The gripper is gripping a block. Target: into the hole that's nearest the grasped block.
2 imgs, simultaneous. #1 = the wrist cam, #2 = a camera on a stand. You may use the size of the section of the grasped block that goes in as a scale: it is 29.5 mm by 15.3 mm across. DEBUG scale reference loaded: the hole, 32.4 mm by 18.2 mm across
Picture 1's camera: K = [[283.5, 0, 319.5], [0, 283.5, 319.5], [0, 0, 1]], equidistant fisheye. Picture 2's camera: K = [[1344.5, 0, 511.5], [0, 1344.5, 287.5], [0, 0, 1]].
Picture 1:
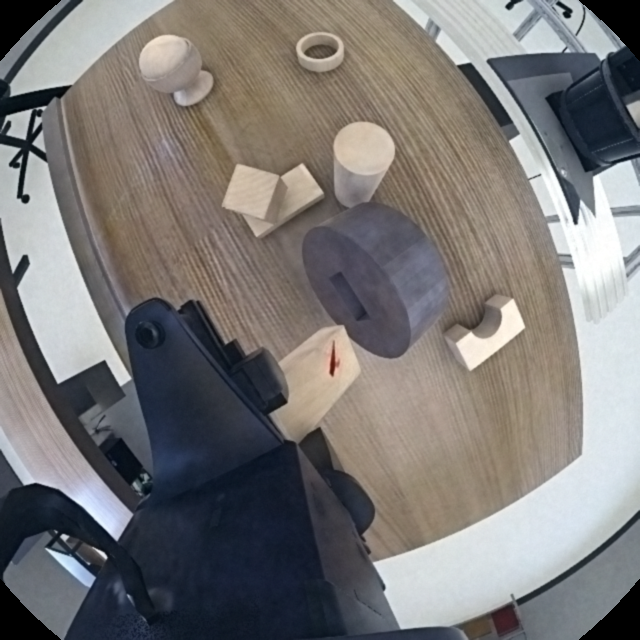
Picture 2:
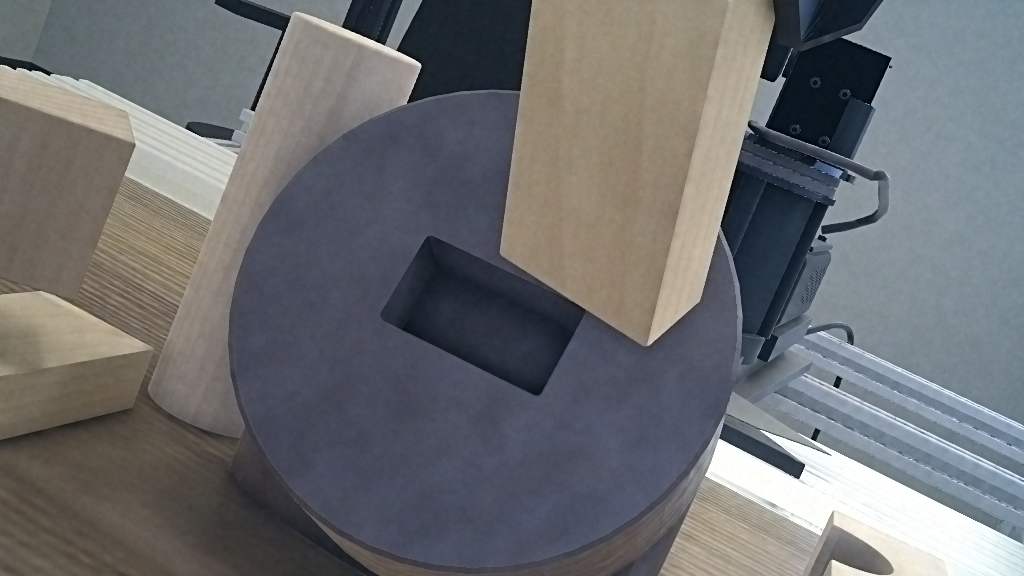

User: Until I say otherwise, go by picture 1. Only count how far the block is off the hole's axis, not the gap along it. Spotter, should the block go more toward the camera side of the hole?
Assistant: No
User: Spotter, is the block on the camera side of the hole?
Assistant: Yes
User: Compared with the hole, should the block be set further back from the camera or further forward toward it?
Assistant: Further back
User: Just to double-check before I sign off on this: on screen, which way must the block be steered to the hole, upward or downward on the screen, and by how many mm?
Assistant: Upward, 20.8 mm
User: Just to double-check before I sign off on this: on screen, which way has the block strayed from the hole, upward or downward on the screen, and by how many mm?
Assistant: Downward, 20.8 mm
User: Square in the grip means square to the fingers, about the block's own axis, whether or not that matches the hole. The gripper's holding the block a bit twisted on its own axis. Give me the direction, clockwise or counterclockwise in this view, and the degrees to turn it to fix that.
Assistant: Counterclockwise, 11°
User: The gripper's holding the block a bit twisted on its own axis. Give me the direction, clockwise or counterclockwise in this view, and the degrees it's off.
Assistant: Clockwise, 11°
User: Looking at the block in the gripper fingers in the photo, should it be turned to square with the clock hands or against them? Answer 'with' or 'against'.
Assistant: against
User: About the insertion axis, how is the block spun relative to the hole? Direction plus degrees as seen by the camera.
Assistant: CW 12°
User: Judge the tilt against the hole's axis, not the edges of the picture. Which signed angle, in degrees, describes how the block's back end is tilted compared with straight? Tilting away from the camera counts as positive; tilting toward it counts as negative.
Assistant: -27°
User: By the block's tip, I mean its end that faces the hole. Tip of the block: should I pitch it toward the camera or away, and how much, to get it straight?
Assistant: Toward, 27°
